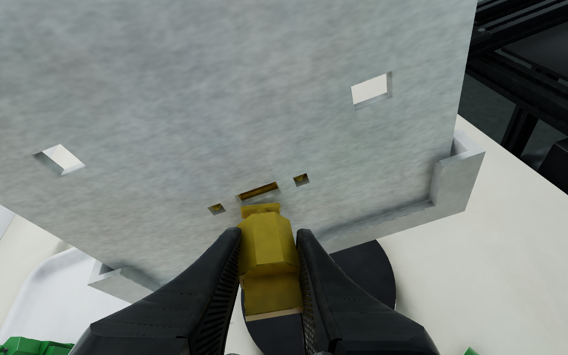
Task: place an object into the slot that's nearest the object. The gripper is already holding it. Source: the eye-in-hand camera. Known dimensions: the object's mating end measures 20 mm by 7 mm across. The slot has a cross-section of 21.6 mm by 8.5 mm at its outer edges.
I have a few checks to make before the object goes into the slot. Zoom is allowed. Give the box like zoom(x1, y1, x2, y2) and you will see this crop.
zoom(150, 150, 340, 340)
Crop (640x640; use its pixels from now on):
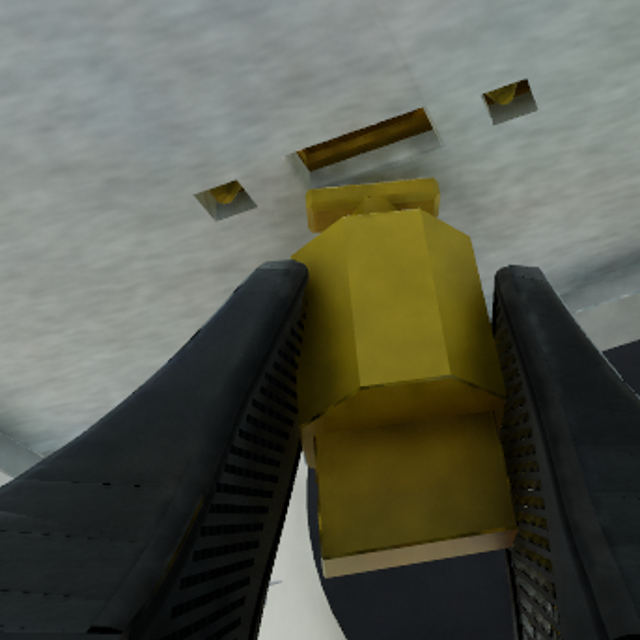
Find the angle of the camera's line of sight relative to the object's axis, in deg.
50.1
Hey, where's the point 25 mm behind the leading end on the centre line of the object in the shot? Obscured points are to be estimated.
(391, 336)
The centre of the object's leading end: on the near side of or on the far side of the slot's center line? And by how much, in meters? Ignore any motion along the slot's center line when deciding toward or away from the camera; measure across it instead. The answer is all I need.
0.0062 m to the far side
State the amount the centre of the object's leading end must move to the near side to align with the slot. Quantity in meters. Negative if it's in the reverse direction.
0.0062
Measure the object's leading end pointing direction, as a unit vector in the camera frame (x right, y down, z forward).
[-0.17, -0.68, 0.71]
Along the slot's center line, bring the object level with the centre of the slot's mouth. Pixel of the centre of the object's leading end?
(369, 179)
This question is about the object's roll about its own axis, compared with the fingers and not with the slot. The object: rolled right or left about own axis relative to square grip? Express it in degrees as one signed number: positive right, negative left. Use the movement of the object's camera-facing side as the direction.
0.1
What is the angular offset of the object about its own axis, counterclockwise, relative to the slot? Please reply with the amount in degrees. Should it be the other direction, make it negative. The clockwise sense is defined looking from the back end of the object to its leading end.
-20.3
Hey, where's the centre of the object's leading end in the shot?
(371, 193)
